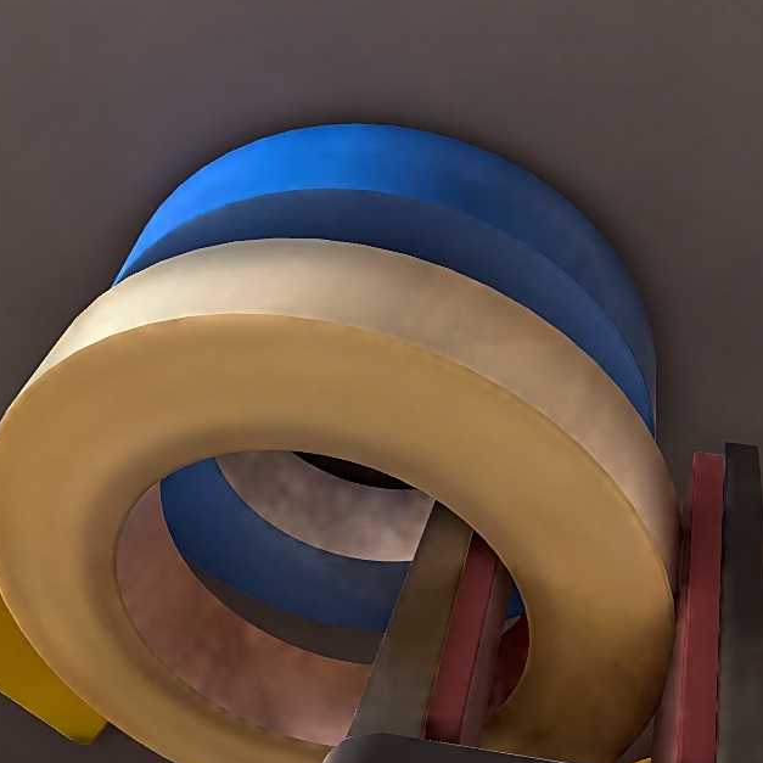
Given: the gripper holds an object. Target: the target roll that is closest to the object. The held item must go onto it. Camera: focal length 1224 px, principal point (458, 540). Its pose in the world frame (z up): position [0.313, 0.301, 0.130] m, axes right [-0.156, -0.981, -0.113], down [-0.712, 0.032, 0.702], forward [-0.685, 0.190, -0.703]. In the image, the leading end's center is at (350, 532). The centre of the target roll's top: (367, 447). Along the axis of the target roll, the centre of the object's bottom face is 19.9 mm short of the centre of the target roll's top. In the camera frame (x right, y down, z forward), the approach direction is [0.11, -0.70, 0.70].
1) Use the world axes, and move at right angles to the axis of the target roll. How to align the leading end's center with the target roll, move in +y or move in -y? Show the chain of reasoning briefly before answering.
Move right ≈ -0.4 mm, along [-0.39, -0.92, 0.00]
Move away from the camera ≈ 5.0 mm, along [-0.92, 0.39, 0.00]
y: -0.4 × -0.92 + 5.0 × 0.39 = 2.3 mm
So: +y
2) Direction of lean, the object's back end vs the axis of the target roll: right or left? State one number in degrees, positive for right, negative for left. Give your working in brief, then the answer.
Leading end at (350, 532)
10 mm back along its center line: (327, 596)
If it were straight, that would be at (333, 599)
The difference has a component of 6.6 px left
At about 9.57 px/mm, that's 6.6 / 9.57 = 0.7 mm
Its back end leans asin(0.7 / 10) = 4° that way, so its leading end points right
So: -4
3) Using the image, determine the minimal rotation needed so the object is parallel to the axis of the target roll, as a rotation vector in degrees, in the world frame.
[3, -3, 0]
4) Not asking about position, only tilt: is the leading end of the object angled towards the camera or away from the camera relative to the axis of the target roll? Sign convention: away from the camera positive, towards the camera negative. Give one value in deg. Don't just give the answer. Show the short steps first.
Leading end at (350, 532)
10 mm back along its center line: (327, 596)
If it were straight, that would be at (333, 599)
The difference has a component of 1.2 px towards the camera
At about 6.25 px/mm, that's 1.2 / 6.25 = 0.2 mm
Its back end leans asin(0.2 / 10) = 1° that way, so its leading end points away from the camera
So: 1
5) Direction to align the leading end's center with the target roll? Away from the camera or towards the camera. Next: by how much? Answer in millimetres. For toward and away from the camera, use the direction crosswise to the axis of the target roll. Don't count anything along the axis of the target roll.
5.0 mm away
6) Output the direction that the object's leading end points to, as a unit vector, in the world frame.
[-0.04, -0.06, -1.00]
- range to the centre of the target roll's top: 15.4 cm
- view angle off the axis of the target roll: 42 degrees
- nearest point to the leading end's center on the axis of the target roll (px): (338, 561)
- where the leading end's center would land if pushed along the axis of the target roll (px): (378, 419)
